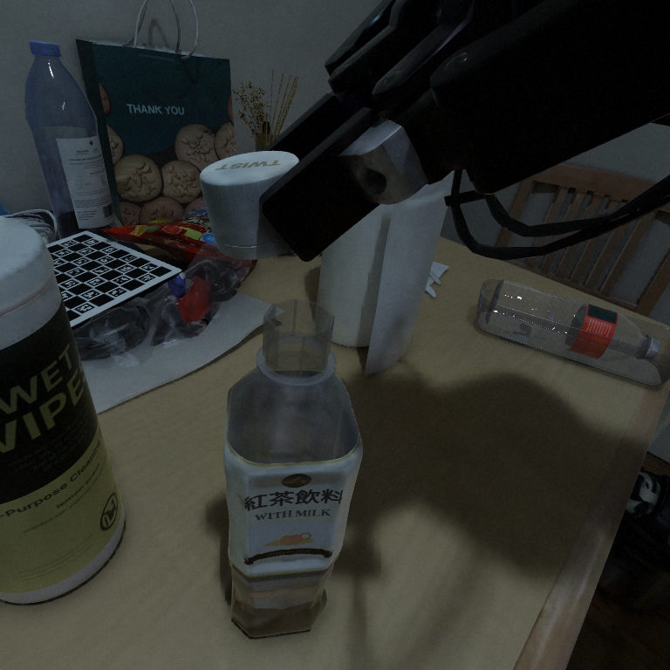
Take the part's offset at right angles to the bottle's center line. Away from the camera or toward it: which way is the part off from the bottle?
toward
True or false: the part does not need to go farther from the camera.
False
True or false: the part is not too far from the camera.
True
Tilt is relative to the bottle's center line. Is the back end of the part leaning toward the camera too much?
Yes
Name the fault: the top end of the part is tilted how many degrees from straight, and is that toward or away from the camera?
3 degrees toward the camera
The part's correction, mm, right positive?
13 mm
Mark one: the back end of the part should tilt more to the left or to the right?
right
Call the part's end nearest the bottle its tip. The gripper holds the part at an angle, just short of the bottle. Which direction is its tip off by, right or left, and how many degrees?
Right, 14 degrees
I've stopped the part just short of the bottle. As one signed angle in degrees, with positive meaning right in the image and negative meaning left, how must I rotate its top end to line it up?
14°
